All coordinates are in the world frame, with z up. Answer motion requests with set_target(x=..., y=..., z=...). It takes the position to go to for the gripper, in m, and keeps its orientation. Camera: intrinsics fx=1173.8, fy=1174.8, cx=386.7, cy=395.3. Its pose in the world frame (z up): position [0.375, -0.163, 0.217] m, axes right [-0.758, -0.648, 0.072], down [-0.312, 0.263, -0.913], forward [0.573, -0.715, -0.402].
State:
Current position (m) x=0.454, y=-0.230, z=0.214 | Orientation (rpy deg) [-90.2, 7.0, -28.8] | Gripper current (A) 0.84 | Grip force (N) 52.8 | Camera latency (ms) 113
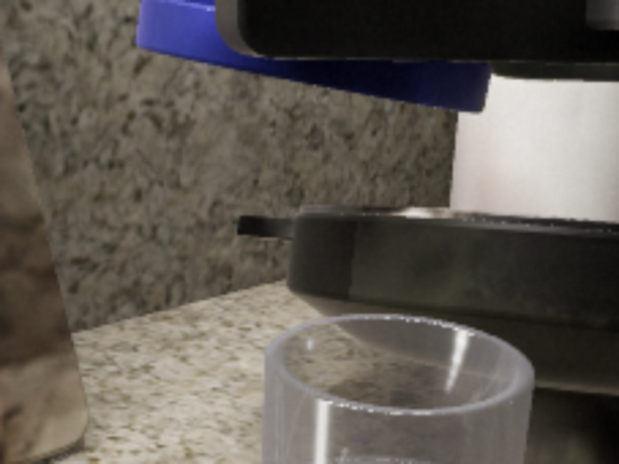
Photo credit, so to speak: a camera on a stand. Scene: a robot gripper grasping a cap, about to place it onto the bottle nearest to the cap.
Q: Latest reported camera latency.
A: 113 ms

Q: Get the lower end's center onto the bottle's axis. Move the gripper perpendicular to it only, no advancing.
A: set_target(x=0.444, y=-0.233, z=0.214)

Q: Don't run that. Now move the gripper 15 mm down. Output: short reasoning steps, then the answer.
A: Now at x=0.454, y=-0.230, z=0.214
Move by x=0.000, y=0.000, z=-0.015
x: 0.454 + 0.000 = 0.454
y: -0.230 + 0.000 = -0.230
z: 0.214 - 0.015 = 0.199
So: set_target(x=0.454, y=-0.230, z=0.199)
